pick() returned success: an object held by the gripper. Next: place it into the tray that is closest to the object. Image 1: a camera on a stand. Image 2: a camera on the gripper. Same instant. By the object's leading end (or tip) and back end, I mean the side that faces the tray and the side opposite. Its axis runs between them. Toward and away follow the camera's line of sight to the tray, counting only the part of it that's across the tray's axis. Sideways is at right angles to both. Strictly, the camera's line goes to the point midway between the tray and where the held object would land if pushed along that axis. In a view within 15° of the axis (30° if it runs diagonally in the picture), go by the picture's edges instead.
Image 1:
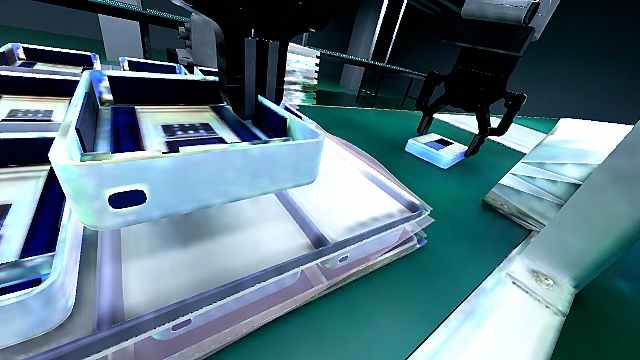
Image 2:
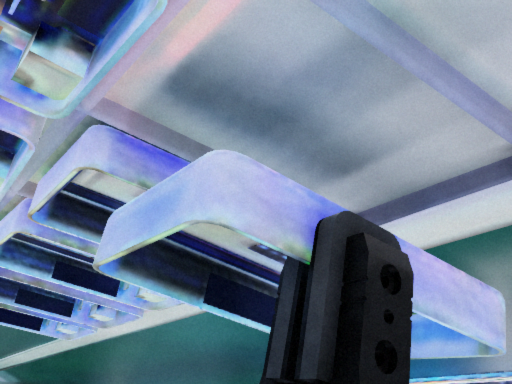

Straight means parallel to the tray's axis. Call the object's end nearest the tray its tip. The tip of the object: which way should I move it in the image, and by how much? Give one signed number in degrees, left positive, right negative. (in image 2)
4°
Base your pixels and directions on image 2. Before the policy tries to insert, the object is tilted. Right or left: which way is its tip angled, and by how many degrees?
Right, 4 degrees
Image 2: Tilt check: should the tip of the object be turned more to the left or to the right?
left
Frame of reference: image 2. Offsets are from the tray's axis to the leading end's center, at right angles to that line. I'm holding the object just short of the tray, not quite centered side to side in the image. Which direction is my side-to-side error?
Rightward.
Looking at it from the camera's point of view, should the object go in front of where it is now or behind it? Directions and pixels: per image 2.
front
